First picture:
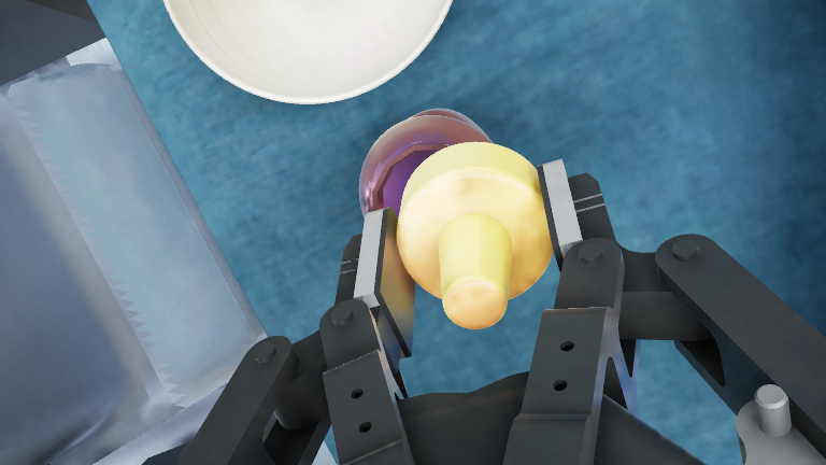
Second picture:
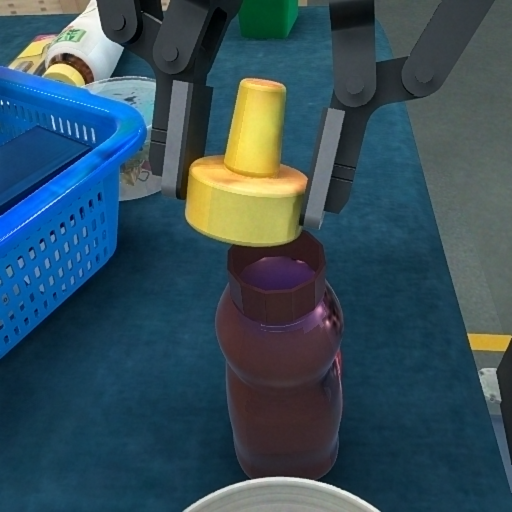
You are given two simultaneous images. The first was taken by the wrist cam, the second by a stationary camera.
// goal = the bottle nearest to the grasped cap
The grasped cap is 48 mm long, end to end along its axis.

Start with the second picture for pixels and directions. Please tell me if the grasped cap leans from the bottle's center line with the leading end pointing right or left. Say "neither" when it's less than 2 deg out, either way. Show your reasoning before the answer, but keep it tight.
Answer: Leading end at [243, 224]
30 mm back along its center line: [255, 138]
If it were straight, that would be at [236, 150]
The difference has a component of 19.8 px right
At about 3.14 px/mm, that's 19.8 / 3.14 = 6.3 mm
Its tail end leans asin(6.3 / 30) = 12° that way, so its leading end points left
Answer: left
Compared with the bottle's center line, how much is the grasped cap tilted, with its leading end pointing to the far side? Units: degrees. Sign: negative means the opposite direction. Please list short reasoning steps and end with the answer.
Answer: If it were straight, the grasped cap would be seen about 49° from end-on
It's seen about 69° from end-on
Its tail end leans 69 - 49 = 20° to the far side, so its leading end points to the near side
Answer: -20
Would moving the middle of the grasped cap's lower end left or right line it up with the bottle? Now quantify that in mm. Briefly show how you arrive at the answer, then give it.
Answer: Leading end at [243, 224], bottle at [275, 256]
Gap along the axis ≈ 9.9 mm
Pushed straight on, it lands at [245, 244]
Its miss has a component of 29.5 px left
Scale that way ≈ 2.8 px/mm
Offset = 29.5 / 2.8 = 10.5 mm
Answer: right, 10.5 mm
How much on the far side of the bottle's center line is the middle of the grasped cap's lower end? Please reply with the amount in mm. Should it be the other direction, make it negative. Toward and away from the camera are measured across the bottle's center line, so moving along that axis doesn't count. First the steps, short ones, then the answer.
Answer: Leading end at [243, 224], bottle at [275, 256]
Gap along the axis ≈ 9.9 mm
Pushed straight on, it lands at [245, 244]
Its miss has a component of 14.0 px to the far side
Scale that way ≈ 1.93 px/mm
Offset = 14.0 / 1.93 = 7.3 mm
Answer: 7.3
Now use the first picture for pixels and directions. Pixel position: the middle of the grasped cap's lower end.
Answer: [475, 208]
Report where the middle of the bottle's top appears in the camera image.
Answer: [431, 204]
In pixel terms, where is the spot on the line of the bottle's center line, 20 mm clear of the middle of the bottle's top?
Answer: [427, 210]
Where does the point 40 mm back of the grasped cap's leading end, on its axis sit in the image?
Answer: [475, 287]
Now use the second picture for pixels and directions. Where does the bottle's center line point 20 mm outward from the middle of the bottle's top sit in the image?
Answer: [273, 212]
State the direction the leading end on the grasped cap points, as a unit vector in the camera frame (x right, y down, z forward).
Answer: [-0.14, 0.90, 0.41]
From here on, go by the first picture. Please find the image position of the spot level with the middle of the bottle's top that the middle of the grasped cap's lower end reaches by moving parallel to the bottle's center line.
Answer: [475, 205]
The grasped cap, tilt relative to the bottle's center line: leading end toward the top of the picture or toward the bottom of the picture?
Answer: up
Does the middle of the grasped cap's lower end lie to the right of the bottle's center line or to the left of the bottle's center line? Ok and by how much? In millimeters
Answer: right, 12.8 mm
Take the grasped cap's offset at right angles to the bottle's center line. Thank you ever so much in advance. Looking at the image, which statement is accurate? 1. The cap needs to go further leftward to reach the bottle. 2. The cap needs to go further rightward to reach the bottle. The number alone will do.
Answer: 1
